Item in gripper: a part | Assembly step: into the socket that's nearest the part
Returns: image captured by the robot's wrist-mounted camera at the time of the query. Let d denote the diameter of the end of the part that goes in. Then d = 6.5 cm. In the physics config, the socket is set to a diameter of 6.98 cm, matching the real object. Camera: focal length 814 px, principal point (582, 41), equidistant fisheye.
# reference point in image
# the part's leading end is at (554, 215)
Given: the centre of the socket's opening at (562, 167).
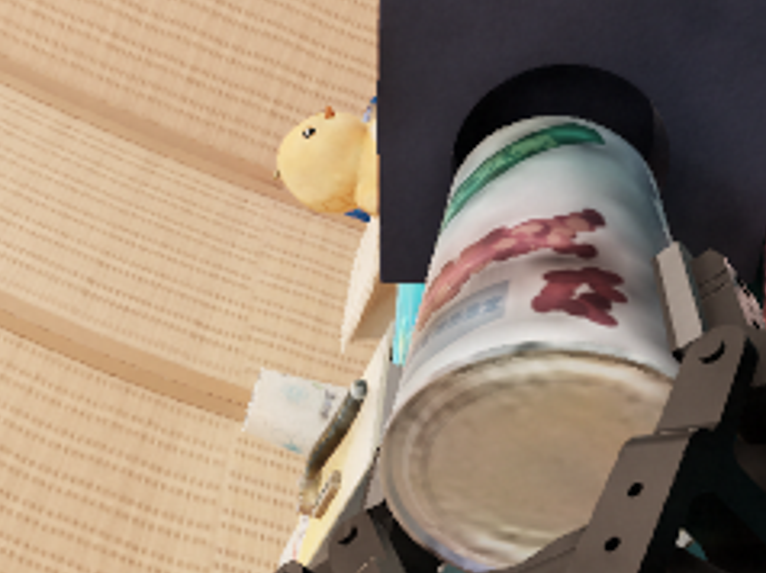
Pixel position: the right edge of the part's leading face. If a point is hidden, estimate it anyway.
(658, 195)
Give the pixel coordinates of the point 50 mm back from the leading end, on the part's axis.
(554, 303)
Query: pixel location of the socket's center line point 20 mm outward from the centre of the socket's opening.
(570, 199)
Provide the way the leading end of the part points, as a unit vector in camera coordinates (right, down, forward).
[-0.03, -0.25, 0.97]
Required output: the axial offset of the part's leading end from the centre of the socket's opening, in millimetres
12.9 mm
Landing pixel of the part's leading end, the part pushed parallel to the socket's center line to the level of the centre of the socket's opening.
(550, 194)
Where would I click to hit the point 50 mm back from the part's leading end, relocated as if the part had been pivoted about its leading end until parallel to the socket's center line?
(576, 317)
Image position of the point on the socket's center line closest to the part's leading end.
(567, 187)
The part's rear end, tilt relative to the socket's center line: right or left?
Left
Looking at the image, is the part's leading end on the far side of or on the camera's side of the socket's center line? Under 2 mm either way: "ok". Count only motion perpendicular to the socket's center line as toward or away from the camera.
Far side
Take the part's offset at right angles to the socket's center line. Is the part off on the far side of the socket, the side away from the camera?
Yes
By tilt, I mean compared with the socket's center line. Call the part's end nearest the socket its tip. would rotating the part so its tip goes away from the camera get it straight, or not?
no
